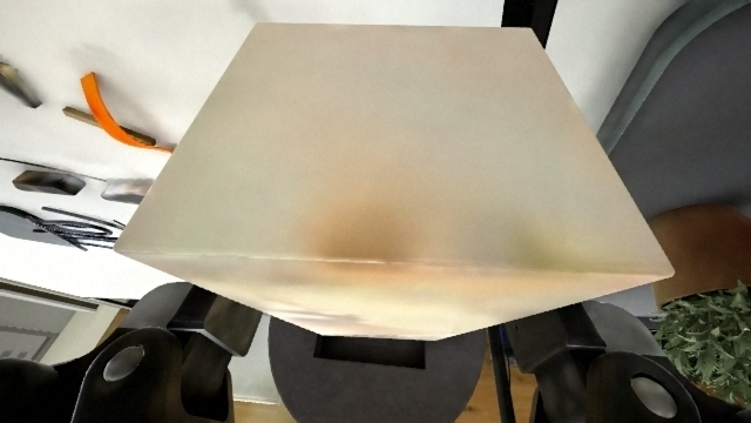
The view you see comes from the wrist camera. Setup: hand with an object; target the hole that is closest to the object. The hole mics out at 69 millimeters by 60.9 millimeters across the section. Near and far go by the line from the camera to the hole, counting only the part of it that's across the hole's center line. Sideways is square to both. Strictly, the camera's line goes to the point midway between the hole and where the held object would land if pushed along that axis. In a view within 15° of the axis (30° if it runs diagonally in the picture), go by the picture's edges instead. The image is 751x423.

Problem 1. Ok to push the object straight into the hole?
No. Tilt the object's back end 4° to the left and 6° further from the camera, pivoting on its leading end. Turn it 3° clockwise, as seen from its back end. Move the object 10 mm to the left and 9 mm nearer to the camera. Then guide it straight in.
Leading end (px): (380, 286)
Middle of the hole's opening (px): (372, 310)
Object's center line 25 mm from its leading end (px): (380, 275)
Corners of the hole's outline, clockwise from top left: (331, 264), (424, 269), (426, 369), (312, 357)
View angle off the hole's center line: 15°
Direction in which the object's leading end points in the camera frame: [0.00, 0.51, 0.86]
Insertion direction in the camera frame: [0.11, 0.57, 0.82]
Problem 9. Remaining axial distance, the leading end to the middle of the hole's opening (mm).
Hard to tell from nearly end-on: about 5 to 24 mm. A side view would settle it.
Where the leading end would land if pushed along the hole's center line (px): (381, 292)
